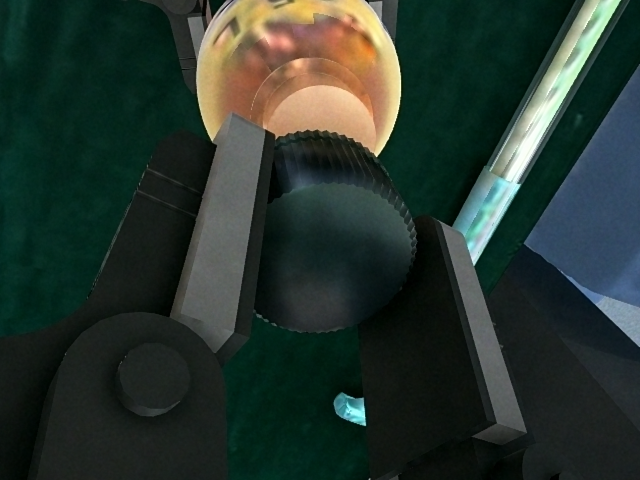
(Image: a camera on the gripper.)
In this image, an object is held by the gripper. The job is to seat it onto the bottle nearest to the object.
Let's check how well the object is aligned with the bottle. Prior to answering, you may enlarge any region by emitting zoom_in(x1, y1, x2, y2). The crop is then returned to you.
zoom_in(170, 40, 480, 350)
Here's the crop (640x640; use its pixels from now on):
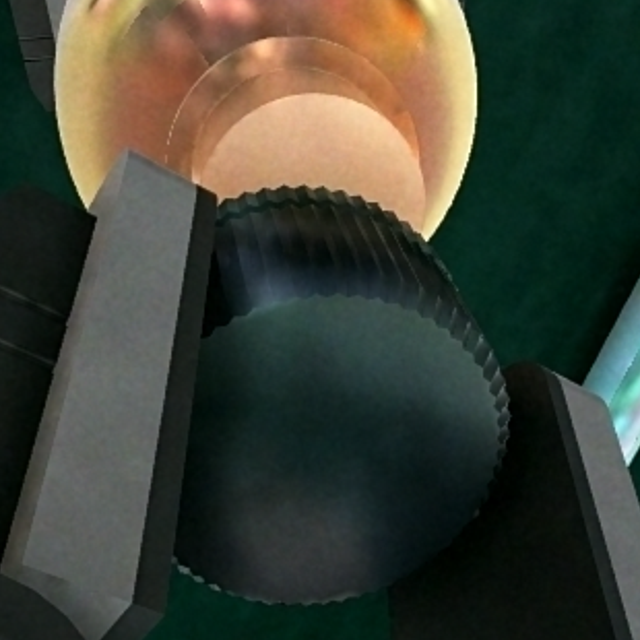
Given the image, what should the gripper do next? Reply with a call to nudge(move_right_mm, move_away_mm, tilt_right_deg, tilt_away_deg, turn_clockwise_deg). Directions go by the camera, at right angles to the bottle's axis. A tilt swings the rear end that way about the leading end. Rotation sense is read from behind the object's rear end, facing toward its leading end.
nudge(6.2, -2.6, 0, -3, 0)
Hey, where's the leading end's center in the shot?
[290, 353]
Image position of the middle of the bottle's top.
[312, 213]
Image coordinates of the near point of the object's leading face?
[233, 195]
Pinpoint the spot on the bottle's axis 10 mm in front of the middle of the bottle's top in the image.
[325, 244]
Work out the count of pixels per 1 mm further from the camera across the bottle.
9.1
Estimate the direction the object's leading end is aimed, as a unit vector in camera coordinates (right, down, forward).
[-0.14, -0.51, 0.85]
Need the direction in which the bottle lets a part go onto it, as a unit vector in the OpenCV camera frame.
[-0.13, -0.47, 0.87]
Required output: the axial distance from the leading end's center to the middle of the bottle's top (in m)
0.0254 m
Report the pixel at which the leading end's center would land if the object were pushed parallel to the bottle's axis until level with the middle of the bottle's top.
[264, 254]
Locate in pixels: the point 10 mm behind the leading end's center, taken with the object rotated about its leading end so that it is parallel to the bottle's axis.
[304, 408]
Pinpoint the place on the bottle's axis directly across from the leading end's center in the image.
[350, 304]
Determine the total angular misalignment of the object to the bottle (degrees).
3°
